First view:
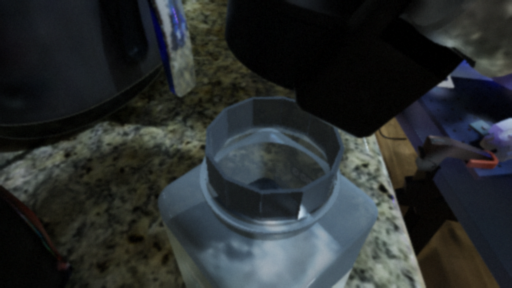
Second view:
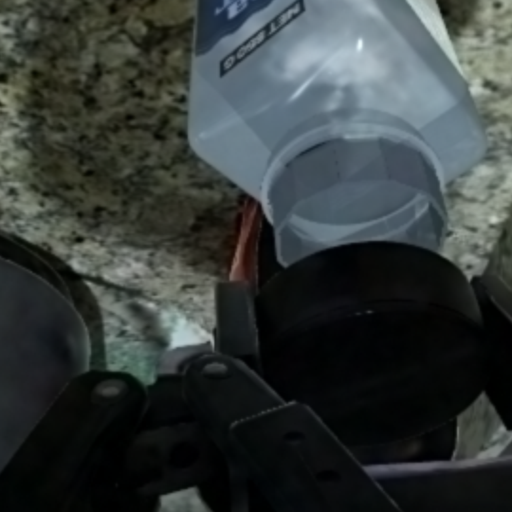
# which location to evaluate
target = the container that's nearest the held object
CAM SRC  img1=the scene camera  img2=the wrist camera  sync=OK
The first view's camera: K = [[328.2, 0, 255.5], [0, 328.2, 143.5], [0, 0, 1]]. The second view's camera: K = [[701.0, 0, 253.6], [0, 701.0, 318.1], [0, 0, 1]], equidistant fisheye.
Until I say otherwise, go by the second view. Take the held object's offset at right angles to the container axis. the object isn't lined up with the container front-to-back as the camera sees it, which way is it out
forward, toward the camera
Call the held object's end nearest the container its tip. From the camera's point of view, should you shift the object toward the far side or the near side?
The far side
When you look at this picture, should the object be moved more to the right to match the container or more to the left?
right
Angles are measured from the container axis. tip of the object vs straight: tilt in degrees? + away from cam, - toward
+6°
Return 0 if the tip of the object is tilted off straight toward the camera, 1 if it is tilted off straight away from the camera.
1
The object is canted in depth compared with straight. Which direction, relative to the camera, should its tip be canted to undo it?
Toward the camera
